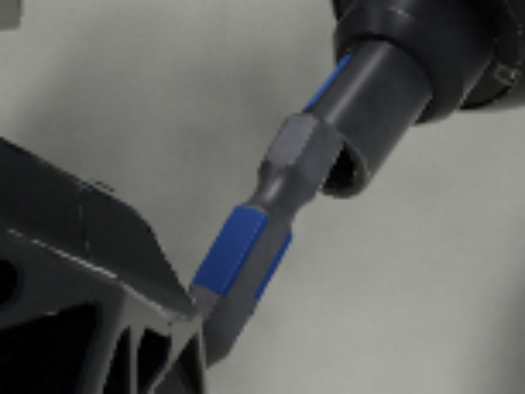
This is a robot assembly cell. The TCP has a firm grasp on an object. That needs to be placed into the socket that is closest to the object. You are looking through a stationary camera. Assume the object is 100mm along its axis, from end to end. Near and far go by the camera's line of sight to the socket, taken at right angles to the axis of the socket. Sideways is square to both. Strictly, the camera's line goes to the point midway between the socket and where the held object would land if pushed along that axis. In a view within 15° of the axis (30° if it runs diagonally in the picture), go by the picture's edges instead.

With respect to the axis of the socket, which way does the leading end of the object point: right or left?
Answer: left

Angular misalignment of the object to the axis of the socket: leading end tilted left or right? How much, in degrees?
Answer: 7° left

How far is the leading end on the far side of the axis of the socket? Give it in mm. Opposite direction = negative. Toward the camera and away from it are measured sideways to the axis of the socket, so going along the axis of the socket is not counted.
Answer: -4.0

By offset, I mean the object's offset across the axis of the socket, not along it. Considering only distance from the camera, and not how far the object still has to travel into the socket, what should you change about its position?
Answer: Move it farther from the camera

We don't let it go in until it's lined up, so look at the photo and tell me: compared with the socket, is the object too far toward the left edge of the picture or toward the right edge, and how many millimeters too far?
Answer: Toward the left edge, 2.7 mm

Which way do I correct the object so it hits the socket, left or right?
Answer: right

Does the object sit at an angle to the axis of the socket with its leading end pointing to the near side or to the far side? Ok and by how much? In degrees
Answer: 8° to the near side

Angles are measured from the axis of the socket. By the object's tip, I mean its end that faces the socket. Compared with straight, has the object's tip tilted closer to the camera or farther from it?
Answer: Closer to the camera.

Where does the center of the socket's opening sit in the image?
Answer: [325, 162]

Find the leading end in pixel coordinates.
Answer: [316, 130]

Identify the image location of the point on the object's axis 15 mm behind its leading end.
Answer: [251, 246]

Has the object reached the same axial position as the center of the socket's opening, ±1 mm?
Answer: yes

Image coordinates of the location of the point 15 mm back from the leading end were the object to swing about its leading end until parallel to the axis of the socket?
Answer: [242, 226]
